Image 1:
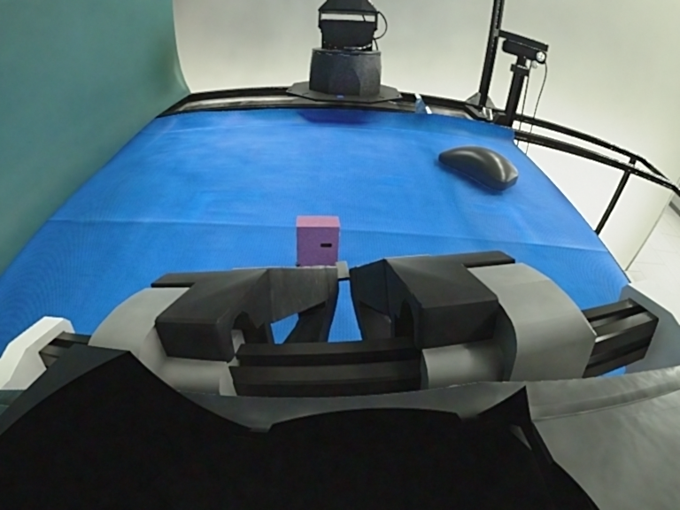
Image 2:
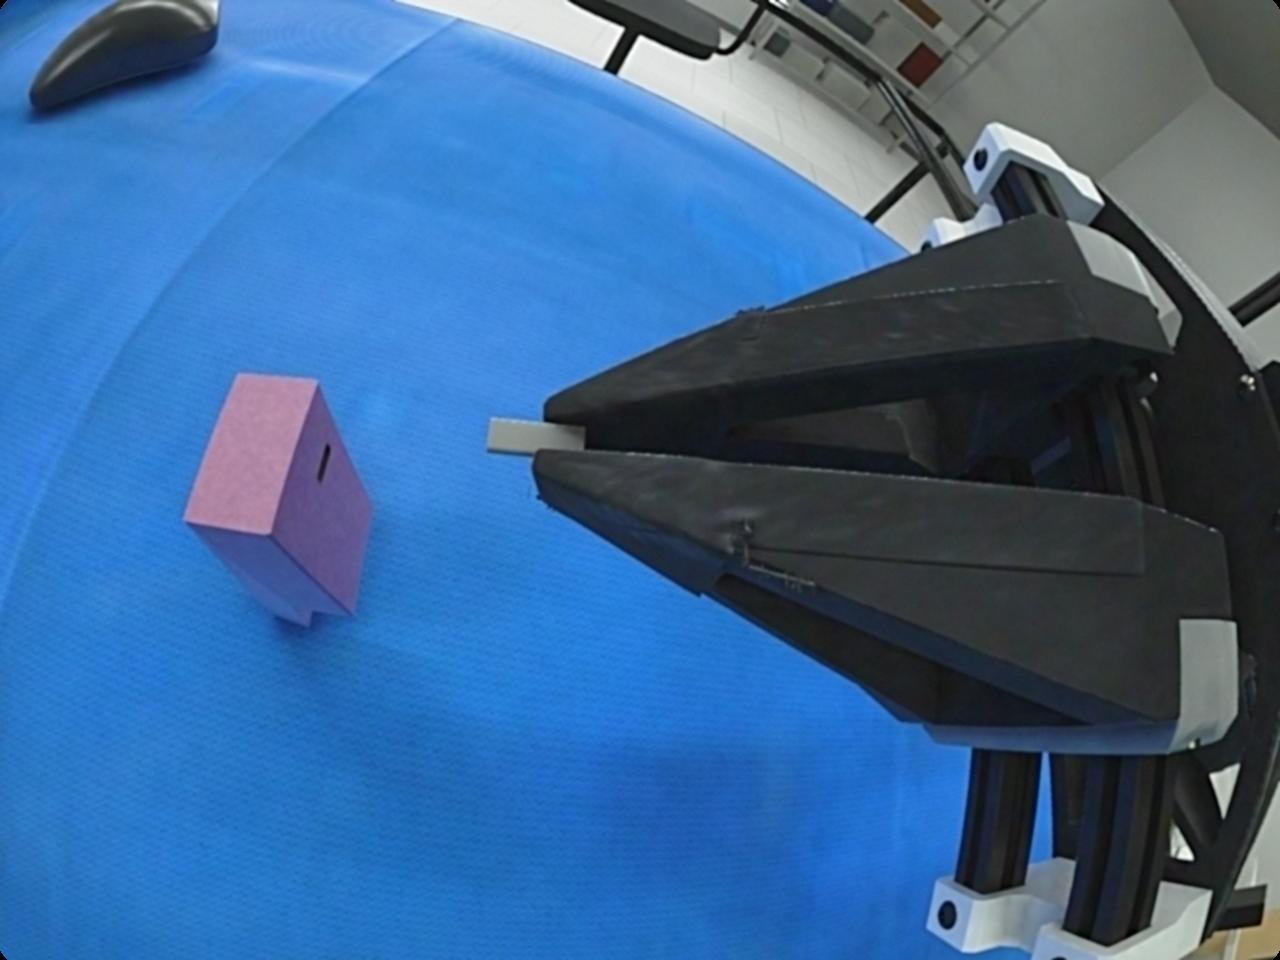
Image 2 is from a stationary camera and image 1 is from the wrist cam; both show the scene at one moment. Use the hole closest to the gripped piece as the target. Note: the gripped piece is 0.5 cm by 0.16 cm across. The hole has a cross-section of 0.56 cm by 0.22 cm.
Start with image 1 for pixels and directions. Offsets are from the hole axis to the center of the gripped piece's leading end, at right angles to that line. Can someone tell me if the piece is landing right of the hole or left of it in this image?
It's landing right of it.

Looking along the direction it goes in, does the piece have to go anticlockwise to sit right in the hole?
No

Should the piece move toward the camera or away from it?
away
